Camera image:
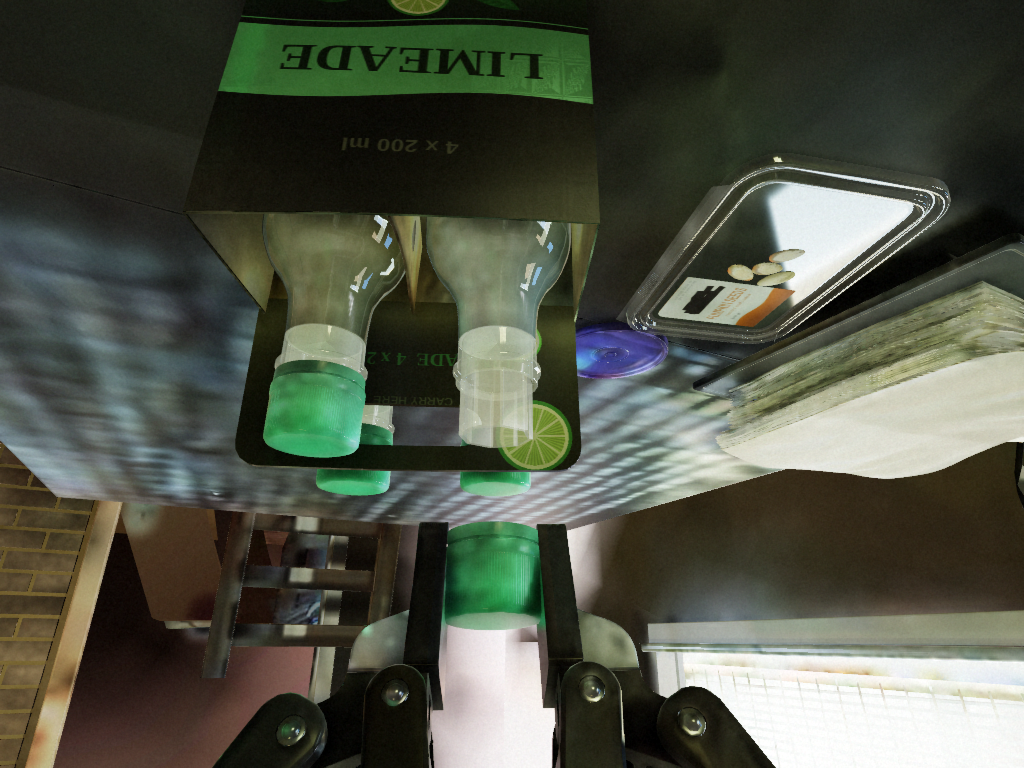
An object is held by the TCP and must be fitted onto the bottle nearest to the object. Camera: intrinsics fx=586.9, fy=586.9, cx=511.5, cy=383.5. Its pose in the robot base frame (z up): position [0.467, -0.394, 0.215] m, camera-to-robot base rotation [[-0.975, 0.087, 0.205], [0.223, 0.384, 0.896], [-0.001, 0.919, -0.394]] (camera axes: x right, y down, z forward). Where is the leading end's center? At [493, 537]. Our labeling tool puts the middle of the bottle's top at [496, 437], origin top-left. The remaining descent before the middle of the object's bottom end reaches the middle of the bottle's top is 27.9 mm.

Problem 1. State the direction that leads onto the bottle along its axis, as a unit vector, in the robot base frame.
[0.00, 0.00, -1.00]
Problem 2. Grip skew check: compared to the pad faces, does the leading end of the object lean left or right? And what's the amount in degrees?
0 degrees
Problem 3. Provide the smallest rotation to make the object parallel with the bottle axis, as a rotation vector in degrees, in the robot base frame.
[-9, 3, 0]
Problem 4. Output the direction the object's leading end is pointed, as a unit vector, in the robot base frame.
[0.05, 0.15, -0.99]
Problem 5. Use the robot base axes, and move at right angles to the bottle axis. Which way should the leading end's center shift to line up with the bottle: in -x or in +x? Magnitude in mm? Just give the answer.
0 mm
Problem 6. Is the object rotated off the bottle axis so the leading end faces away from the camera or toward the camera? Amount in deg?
9 degrees away
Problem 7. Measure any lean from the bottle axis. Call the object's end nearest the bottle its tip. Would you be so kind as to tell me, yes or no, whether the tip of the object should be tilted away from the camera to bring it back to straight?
No
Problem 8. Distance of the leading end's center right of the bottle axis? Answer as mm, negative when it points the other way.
-1
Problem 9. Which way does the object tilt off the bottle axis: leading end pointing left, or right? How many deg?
1 degree left
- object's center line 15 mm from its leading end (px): [492, 597]
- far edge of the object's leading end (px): [493, 551]
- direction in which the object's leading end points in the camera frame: [-0.01, -0.84, 0.54]
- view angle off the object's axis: 72 degrees
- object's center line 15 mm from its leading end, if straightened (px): [492, 598]
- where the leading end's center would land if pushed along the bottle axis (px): [494, 434]
